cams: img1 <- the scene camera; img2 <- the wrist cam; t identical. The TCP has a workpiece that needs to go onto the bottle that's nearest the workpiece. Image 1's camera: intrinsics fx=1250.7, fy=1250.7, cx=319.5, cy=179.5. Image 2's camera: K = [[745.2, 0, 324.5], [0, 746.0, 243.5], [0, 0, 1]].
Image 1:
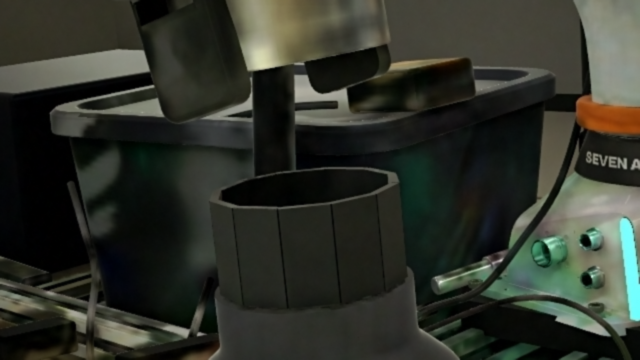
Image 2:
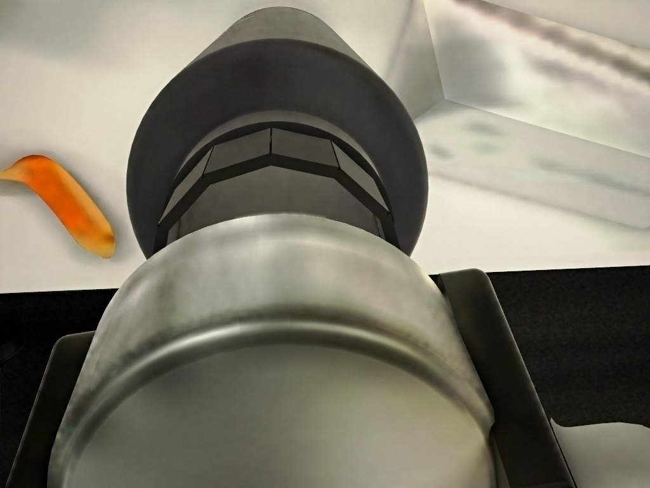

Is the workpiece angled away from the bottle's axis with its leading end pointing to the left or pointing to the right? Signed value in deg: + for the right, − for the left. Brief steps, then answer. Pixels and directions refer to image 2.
Leading end at (279, 382)
10 mm back along its center line: (281, 430)
If it were straight, that would be at (279, 423)
The difference has a component of 2.4 px to the right
At about 8.13 px/mm, that's 2.4 / 8.13 = 0.3 mm
Its rear end leans asin(0.3 / 10) = 2° that way, so its leading end points to the left
Answer: -2
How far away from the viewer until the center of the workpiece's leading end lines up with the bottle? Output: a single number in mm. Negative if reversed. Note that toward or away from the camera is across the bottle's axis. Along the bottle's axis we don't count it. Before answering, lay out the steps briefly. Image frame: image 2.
Image 2: leading end at (279, 382), bottle at (278, 281)
Image 1: leading end at (282, 63), bottle at (304, 185)
Let g be the gap along the axis, d the offset away from image 2's camera, and s the offset to the right in image 2
s ≈ 0.5 mm
In image 2 it looks 13.5 mm out along the axis: 0.38 g + 0.92 d = 13.5
In image 1 it looks 28.0 mm out along the axis: 0.98 g + 0.14 d - 0.12 s = 28.0
Solving: g = 28.2 mm, d = 3.0 mm
Answer: -3.0
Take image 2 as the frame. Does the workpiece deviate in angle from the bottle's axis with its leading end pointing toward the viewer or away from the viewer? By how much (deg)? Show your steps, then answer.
Leading end at (279, 382)
10 mm back along its center line: (281, 430)
If it were straight, that would be at (279, 423)
The difference has a component of 7.7 px away from the viewer
At about 7.0 px/mm, that's 7.7 / 7.0 = 1.1 mm
Its rear end leans asin(1.1 / 10) = 6° that way, so its leading end points toward the viewer
Answer: toward, 6 degrees
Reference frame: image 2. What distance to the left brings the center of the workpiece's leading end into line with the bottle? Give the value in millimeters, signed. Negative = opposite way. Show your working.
Leading end at (279, 382), bottle at (278, 281)
Gap along the axis ≈ 28.1 mm
Pushed straight on, it lands at (280, 298)
Its miss has a component of 2.8 px to the right
Scale that way ≈ 5.88 px/mm
Offset = 2.8 / 5.88 = 0.5 mm
Answer: 0.5
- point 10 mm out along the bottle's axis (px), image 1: (300, 142)
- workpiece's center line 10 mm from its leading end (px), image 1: (273, 19)
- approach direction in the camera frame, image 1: [0.09, 0.98, 0.18]
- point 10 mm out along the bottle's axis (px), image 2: (277, 306)
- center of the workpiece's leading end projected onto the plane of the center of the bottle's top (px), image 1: (294, 185)
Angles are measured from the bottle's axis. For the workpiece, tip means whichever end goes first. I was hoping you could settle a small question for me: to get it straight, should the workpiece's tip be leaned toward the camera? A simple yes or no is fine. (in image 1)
No
